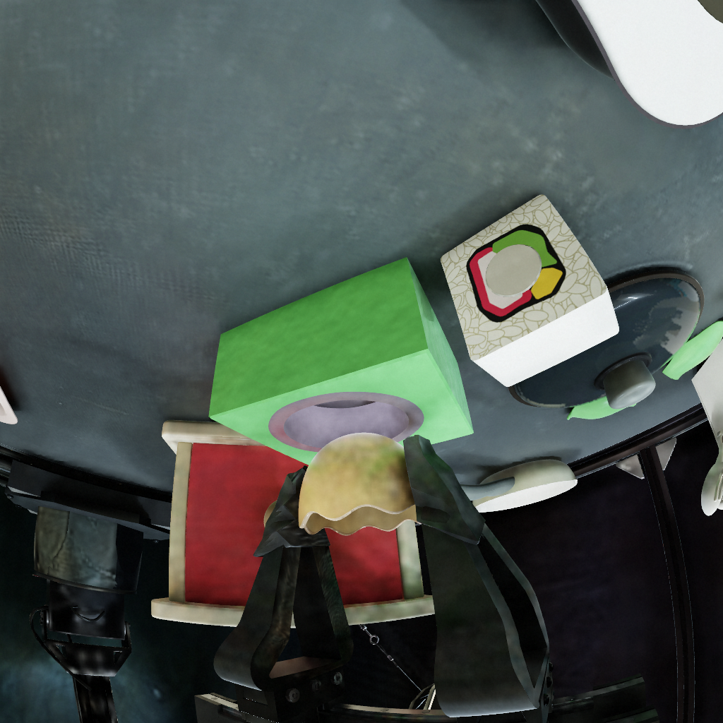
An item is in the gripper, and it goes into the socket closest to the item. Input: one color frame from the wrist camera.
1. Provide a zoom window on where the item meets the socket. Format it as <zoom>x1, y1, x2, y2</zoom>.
<zoom>220, 320, 480, 580</zoom>
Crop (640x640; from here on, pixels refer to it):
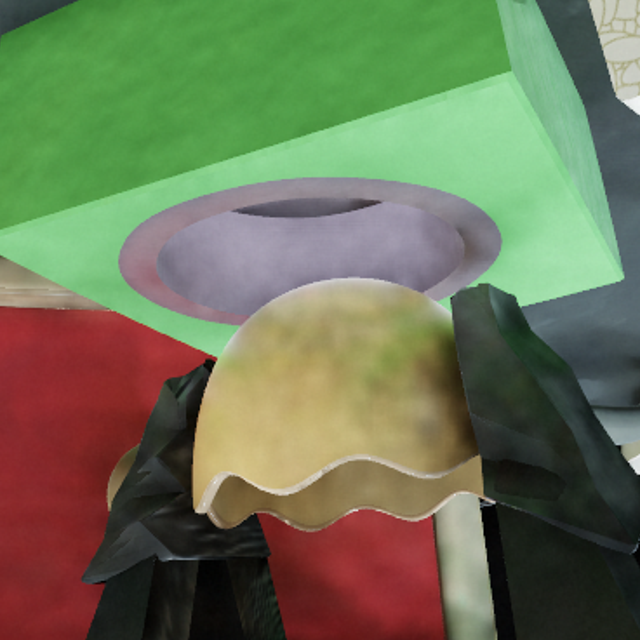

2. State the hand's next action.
Move the item 4.0 mm left and 2.0 mm toward the camera. Then slide it straight in.

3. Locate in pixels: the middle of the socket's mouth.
x=310, y=267

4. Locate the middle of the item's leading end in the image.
x=341, y=289

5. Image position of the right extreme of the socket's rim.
x=464, y=255

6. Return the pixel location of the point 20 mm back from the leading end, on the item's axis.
x=353, y=428

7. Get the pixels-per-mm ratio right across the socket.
7.2

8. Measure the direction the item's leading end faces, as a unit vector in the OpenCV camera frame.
[-0.08, -0.83, 0.55]

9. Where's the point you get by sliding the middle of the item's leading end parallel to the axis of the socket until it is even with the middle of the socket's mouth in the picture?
x=339, y=270
